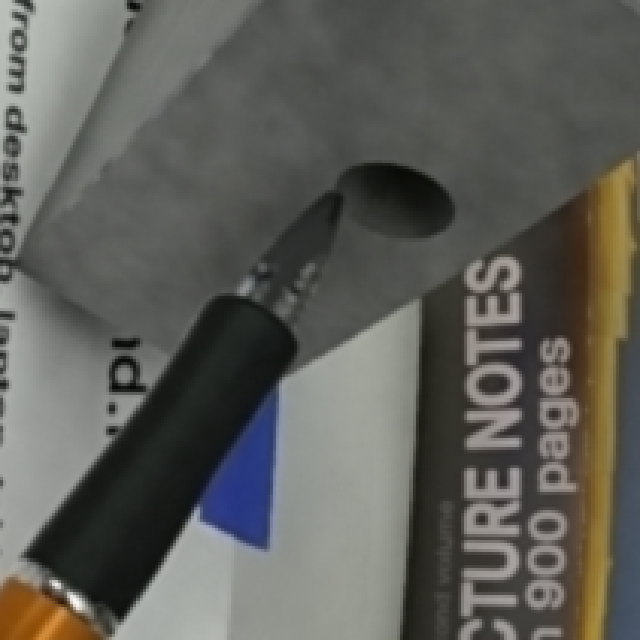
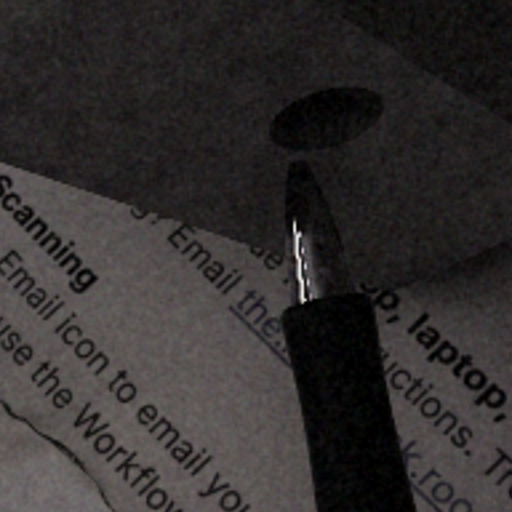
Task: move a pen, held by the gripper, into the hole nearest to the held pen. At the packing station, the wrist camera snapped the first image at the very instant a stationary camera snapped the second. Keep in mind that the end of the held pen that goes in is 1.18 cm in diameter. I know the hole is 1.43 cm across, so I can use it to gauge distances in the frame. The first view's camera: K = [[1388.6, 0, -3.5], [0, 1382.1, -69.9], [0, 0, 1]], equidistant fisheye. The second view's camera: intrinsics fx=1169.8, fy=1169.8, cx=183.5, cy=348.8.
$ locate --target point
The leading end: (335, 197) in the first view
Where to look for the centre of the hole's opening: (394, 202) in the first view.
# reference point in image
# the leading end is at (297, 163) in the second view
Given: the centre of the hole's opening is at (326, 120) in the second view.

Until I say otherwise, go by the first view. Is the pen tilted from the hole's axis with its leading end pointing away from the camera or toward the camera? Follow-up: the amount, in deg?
Toward, 6°
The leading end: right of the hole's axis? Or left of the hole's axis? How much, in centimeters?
Left, 0.65 cm
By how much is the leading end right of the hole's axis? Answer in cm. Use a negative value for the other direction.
-0.65
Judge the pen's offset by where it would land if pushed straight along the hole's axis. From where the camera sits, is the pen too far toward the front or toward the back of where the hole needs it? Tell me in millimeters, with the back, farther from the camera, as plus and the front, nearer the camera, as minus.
-0.7 mm
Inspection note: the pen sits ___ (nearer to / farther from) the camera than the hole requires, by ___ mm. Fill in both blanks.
Nearer to, 0.7 mm
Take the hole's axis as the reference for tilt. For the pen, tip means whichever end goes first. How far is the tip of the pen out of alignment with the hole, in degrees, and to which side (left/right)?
12 degrees, right
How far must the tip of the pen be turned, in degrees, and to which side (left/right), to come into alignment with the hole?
12 degrees, left
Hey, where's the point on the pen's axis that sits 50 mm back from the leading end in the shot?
(88, 567)
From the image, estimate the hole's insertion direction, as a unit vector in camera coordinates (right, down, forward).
[0.41, -0.66, 0.63]
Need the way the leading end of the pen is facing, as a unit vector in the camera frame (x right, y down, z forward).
[0.58, -0.66, 0.48]
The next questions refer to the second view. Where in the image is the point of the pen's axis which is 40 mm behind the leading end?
(359, 478)
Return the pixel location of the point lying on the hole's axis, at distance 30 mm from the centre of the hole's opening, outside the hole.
(385, 347)
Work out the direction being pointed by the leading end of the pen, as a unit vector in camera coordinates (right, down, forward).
[-0.18, -0.98, 0.11]
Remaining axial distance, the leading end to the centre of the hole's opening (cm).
0.23 cm
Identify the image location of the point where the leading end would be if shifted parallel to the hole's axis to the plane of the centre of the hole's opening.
(293, 147)
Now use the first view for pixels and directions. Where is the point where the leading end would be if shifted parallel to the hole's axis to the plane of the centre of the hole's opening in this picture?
(341, 182)
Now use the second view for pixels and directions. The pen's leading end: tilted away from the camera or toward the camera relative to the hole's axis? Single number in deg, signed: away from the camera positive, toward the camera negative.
-13
